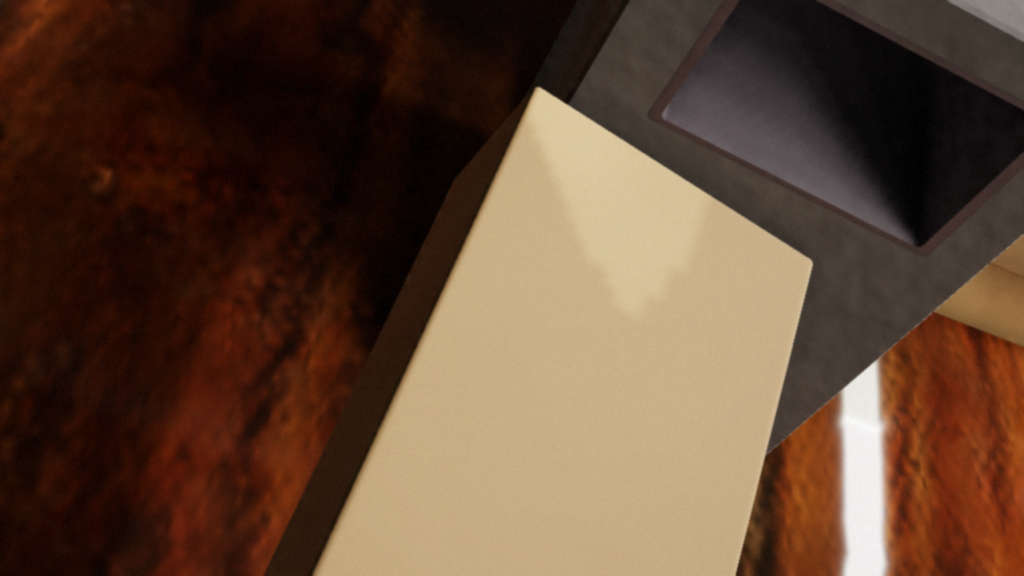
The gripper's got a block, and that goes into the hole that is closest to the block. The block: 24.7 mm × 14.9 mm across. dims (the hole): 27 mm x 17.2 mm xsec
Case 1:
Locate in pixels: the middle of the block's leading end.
[628, 217]
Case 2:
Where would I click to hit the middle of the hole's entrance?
[846, 120]
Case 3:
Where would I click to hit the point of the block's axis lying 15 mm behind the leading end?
[568, 378]
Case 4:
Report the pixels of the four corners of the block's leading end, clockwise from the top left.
[536, 81], [816, 259], [703, 329], [453, 178]
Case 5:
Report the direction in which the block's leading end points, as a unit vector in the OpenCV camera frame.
[0.33, -0.78, 0.53]
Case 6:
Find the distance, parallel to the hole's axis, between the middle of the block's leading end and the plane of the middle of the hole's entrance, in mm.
17 mm
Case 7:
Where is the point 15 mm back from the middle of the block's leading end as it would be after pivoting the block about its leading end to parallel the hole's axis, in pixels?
[585, 365]
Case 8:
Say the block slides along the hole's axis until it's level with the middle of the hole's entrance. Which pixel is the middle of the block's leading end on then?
[667, 82]
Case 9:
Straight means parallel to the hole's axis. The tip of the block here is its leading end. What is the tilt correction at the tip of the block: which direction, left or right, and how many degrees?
Left, 4.2°
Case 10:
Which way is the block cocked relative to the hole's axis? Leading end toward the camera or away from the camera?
Toward
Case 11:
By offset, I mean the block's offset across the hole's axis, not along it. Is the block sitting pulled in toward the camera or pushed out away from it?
Pulled in toward the camera, 1 mm.
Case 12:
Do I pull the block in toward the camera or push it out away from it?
Push it out away from the camera, 1 mm.
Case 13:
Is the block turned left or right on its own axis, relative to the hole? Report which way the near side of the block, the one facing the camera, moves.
Right
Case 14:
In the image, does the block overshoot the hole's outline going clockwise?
Yes.
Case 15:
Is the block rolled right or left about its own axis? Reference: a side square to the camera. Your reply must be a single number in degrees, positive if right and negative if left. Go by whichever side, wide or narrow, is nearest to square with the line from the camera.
19.4
